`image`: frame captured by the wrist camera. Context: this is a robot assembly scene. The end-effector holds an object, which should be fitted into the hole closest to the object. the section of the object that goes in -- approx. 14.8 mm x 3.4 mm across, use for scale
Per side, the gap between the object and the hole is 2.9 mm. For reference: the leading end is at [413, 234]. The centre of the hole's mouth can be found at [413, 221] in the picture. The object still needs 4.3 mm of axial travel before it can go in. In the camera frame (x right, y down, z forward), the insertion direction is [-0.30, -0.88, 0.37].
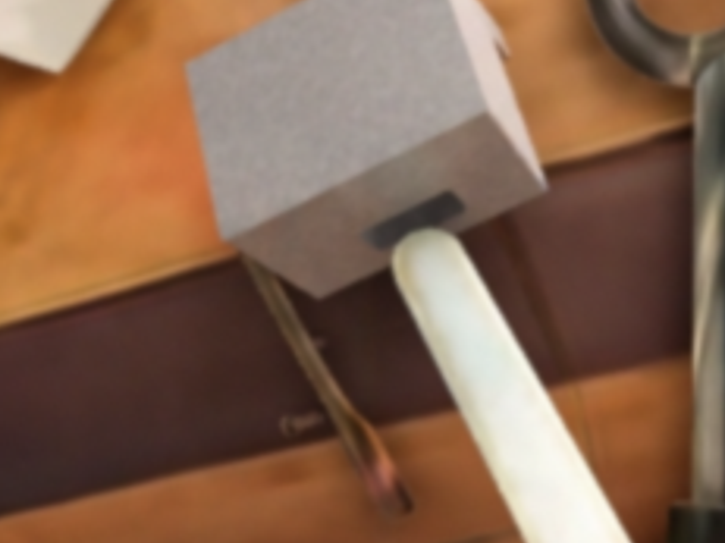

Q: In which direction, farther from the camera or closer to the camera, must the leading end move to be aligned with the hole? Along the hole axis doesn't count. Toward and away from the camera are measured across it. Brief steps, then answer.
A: Leading end at [413, 234], hole at [413, 221]
Gap along the axis ≈ 4.3 mm
Pushed straight in, it lands at [408, 216]
Its miss has a component of 6.4 px closer to the camera
Scale that way ≈ 2.83 px/mm
Offset = 6.4 / 2.83 = 2.3 mm
=> farther
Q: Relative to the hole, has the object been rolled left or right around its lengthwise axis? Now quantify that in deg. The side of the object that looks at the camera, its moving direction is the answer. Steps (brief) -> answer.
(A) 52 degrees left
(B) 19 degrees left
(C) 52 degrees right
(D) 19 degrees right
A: Across its leading end, its midline runs from [392, 244] to [434, 225]
Matched to the hole, that would run from [394, 247] to [432, 222]
So it's rolled about 19° right
=> D
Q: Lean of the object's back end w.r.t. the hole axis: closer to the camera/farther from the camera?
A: farther
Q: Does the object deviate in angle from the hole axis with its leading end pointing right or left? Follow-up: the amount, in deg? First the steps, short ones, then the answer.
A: Leading end at [413, 234]
50 mm back along its center line: [536, 463]
If it were straight, that would be at [484, 475]
The difference has a component of 54.3 px right
At about 5.7 px/mm, that's 54.3 / 5.7 = 9.5 mm
Its back end leans asin(9.5 / 50) = 11° that way, so its leading end points left
=> 11 degrees left
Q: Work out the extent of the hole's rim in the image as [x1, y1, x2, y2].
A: [356, 188, 469, 252]
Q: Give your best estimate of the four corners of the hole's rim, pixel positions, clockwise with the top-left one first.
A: [356, 234], [450, 188], [469, 209], [379, 252]
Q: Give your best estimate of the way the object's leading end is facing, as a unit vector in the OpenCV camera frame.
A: [-0.48, -0.85, 0.20]
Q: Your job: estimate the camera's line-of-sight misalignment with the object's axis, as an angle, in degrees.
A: 67
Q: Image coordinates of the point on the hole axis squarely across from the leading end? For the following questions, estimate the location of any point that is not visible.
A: [419, 239]
